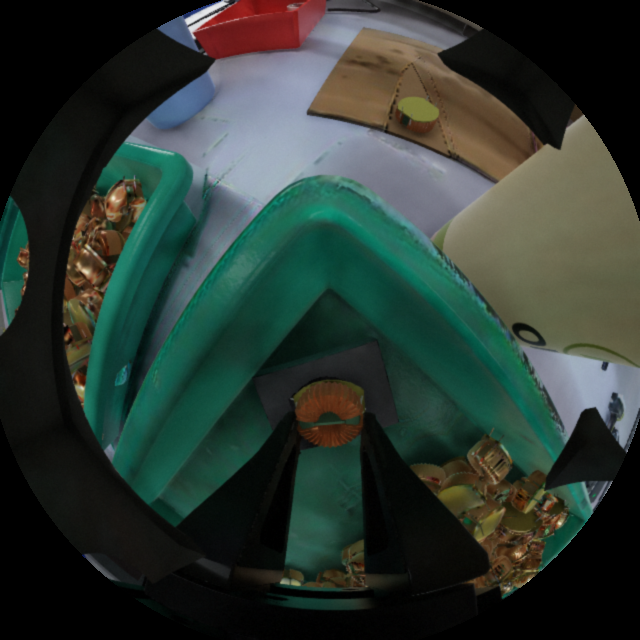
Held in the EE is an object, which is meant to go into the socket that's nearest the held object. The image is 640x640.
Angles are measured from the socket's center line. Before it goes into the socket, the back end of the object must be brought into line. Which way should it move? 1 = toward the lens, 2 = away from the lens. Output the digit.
1
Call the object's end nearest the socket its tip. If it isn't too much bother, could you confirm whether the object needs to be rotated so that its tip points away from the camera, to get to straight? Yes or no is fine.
Yes
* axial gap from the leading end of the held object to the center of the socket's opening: 4.4 mm
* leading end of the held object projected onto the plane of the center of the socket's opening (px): (329, 402)
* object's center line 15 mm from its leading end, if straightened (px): (329, 418)
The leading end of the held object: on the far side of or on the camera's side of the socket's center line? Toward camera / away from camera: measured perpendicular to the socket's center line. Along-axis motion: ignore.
camera's side
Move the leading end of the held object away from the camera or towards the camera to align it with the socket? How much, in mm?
away, 2.2 mm
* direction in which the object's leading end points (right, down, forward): [0.07, -0.18, 0.98]
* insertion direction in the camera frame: [0.04, -0.02, 1.00]
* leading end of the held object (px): (329, 405)
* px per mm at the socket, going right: 2.0
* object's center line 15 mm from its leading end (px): (328, 423)
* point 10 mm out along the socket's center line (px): (327, 414)
